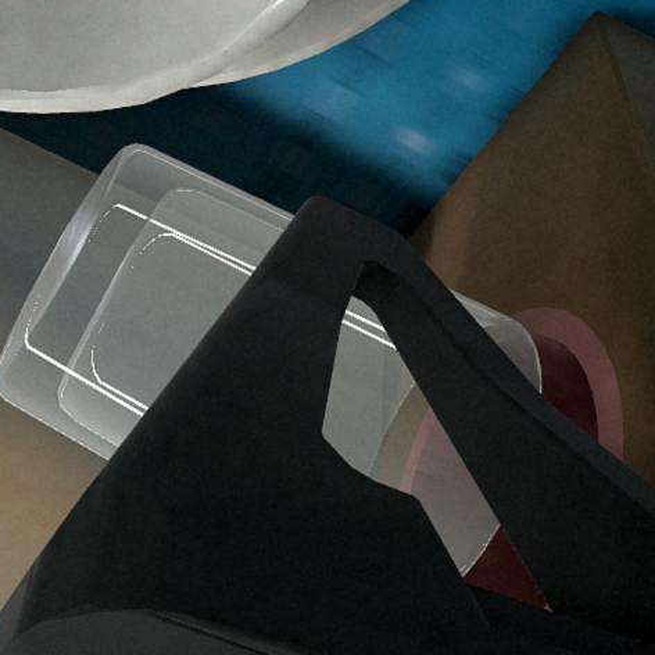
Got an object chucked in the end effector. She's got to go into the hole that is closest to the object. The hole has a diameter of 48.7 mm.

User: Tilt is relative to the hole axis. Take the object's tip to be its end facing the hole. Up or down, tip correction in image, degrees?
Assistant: Up 6.5°
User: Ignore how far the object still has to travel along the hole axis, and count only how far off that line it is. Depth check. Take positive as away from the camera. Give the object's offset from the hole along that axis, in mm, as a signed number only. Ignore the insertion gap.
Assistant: -1
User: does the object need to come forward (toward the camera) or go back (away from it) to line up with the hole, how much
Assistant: back, 1 mm
